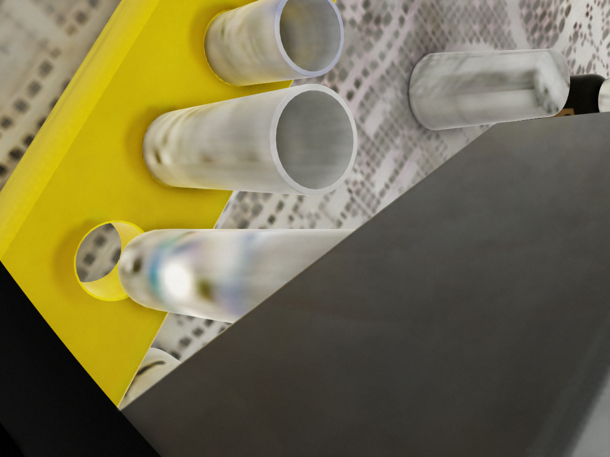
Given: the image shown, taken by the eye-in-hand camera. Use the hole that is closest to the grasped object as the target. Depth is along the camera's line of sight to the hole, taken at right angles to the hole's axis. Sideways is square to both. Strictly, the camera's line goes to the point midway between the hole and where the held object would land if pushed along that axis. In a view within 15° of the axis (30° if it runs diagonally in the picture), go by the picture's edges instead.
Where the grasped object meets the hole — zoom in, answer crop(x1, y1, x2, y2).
crop(0, 90, 350, 440)
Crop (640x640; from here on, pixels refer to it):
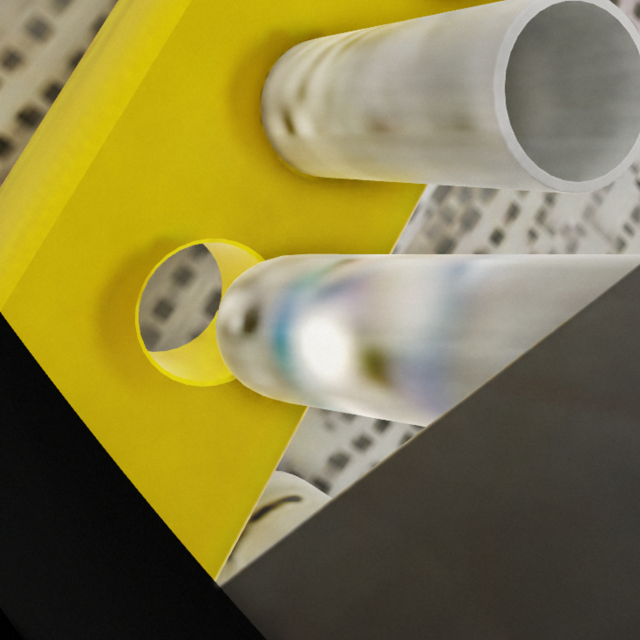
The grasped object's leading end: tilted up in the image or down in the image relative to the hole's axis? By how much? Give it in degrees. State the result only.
Down, 10°
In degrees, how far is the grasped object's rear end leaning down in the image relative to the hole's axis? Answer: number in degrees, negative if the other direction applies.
-10
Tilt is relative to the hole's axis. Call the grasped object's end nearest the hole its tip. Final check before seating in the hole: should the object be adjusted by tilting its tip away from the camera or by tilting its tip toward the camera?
It should be adjusted by tilting its tip 7° away from the camera.
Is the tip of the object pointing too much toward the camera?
Yes
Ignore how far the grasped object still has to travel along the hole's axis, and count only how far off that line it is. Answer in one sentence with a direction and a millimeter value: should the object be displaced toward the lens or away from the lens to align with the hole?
It should be displaced 3.4 mm toward the lens.
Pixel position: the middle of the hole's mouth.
(211, 312)
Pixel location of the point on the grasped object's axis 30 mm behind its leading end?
(446, 341)
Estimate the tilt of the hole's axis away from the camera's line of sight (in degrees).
23°
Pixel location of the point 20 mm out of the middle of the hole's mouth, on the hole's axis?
(285, 345)
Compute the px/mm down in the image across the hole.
9.0
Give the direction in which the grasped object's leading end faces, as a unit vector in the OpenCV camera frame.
[-0.75, -0.01, 0.66]
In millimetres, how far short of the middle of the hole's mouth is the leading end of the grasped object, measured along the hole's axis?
5.9 mm
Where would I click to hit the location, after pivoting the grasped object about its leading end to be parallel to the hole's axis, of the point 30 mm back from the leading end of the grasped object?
(395, 381)
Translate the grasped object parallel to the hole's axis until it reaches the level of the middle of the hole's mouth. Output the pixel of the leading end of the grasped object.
(241, 316)
